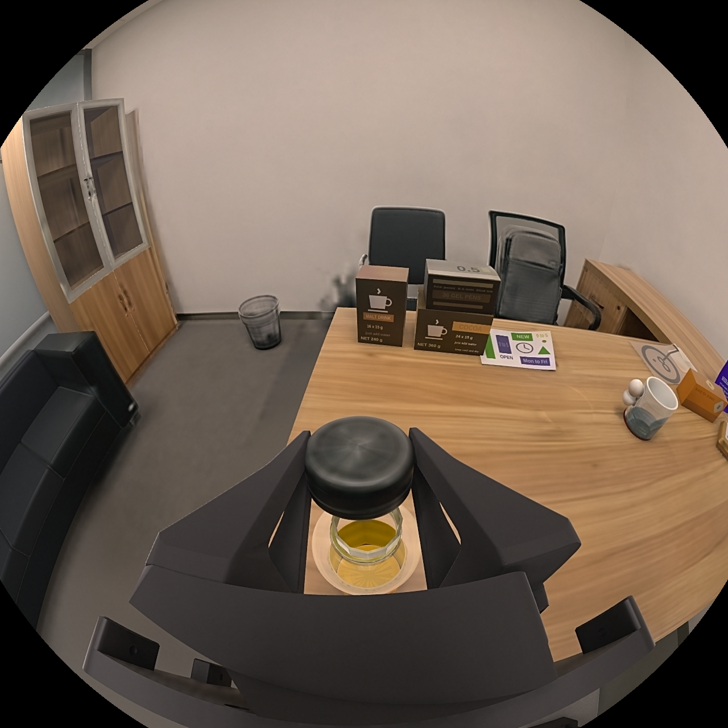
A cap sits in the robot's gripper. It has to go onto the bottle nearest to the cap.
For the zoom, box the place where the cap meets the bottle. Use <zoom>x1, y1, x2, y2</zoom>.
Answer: <zoom>250, 400, 440, 590</zoom>
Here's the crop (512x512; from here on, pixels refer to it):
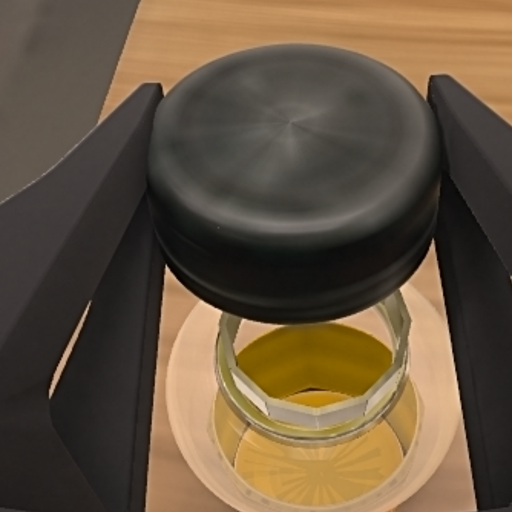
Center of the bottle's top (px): x=314, y=324
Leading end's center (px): x=294, y=210
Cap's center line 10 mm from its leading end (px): x=292, y=164
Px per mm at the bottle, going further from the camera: 4.9
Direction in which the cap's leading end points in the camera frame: [0.02, 0.89, 0.45]
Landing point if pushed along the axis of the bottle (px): x=301, y=299

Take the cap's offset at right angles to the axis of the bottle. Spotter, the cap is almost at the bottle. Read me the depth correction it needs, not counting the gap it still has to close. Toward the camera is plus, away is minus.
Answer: +5.4 mm

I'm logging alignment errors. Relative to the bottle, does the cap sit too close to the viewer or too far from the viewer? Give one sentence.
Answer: It sits too far from the viewer.

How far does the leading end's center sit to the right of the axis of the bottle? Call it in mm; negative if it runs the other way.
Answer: -2.3

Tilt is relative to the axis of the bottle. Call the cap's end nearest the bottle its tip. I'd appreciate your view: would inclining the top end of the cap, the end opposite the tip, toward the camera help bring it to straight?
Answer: Yes

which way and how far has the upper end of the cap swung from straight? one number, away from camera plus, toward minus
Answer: +14.4°
